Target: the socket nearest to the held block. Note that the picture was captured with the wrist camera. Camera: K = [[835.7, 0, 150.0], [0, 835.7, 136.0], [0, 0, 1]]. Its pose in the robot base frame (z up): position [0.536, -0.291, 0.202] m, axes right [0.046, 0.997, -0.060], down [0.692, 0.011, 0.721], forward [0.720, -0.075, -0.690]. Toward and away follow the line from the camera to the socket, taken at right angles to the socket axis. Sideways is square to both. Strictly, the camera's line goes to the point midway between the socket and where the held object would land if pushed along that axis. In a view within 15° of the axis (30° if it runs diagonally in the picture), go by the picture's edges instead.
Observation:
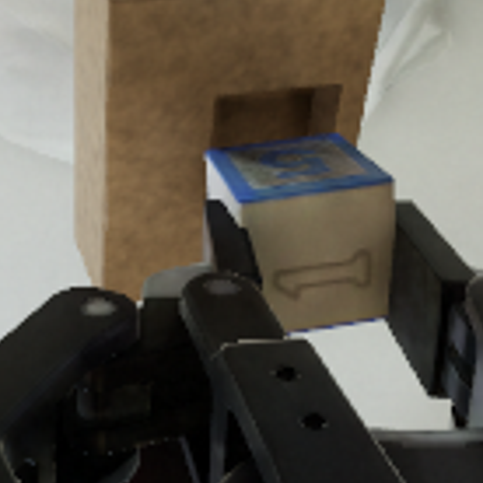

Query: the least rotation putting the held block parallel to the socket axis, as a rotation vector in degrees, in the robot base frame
[-7, 13, -7]
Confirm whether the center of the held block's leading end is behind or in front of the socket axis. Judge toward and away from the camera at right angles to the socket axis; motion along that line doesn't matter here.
behind
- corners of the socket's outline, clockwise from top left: [215, 96], [343, 83], [322, 197], [204, 214]
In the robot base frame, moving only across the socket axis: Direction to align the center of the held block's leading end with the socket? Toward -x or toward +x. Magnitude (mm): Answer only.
5.0 mm -x
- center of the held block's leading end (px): [274, 203]
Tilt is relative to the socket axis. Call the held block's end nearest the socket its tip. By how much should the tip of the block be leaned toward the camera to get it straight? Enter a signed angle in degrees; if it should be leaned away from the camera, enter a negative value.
16°
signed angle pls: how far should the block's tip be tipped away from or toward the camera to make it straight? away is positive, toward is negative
-16°
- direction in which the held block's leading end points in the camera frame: [-0.14, -0.29, 0.95]
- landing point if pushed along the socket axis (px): [252, 174]
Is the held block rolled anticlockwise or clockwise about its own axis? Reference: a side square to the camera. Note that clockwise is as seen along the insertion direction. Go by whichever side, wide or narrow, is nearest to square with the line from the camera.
clockwise
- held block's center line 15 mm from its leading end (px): [295, 230]
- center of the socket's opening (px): [272, 149]
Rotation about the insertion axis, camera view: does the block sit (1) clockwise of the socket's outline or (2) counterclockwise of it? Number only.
2
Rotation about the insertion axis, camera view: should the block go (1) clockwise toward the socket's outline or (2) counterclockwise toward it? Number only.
1
